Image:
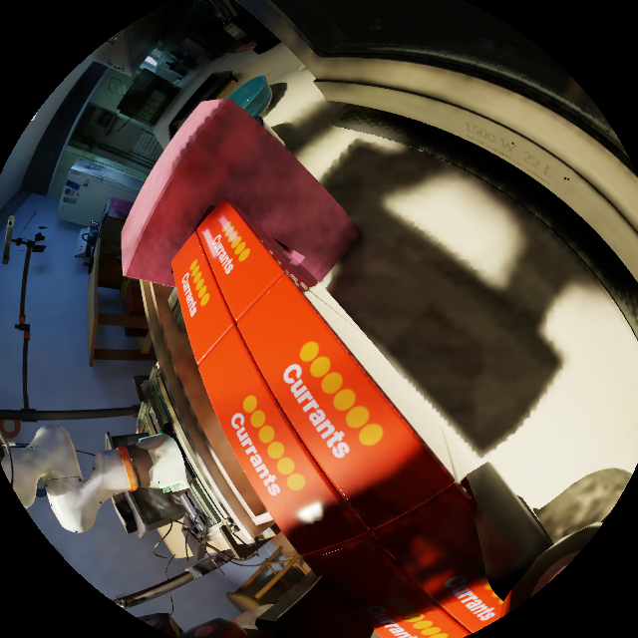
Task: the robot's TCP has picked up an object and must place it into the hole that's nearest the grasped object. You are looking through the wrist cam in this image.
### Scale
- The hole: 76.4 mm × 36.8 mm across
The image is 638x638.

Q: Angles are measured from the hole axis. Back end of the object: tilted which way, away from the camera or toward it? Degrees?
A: Toward the camera, 4°

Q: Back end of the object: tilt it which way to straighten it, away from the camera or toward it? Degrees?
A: Away from the camera, 4°

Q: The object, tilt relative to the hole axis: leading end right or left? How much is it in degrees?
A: Right, 4 degrees
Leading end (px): (252,267)
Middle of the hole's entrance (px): (247,262)
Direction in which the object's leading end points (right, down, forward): [-0.54, -0.68, 0.49]
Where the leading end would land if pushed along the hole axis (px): (243,256)

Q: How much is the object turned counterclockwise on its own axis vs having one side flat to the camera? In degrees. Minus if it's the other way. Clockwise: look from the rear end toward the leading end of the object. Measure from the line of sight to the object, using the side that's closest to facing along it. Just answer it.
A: 17
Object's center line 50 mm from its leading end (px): (302,341)
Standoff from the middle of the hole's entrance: 11.3 mm

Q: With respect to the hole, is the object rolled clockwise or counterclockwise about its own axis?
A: Clockwise

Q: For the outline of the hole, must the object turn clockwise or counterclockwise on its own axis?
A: Counterclockwise
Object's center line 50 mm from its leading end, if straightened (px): (311,339)
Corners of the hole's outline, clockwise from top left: (210,204), (305,257), (272,299), (170,272)

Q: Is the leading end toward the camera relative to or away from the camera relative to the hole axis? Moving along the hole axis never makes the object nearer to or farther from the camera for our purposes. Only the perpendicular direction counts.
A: Toward
